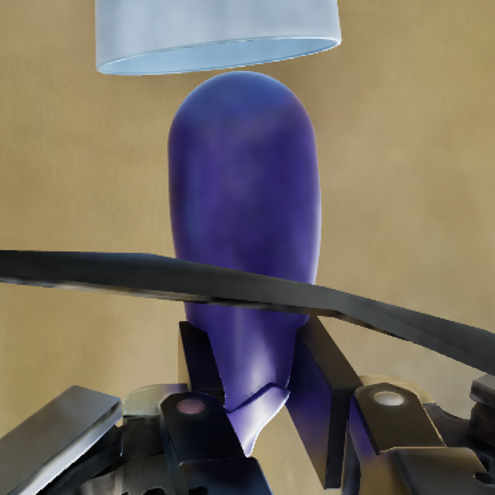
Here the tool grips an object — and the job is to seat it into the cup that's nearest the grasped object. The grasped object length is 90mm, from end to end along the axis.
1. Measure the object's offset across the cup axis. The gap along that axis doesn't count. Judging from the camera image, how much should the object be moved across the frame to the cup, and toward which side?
4 mm toward the left
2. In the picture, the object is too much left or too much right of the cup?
Too much right
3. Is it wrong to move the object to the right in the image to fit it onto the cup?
Yes
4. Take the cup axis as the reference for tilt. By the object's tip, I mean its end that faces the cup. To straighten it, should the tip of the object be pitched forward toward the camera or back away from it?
The tip should be pitched back away from the camera.
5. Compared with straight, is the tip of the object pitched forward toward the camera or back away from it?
The tip is pitched forward toward the camera.
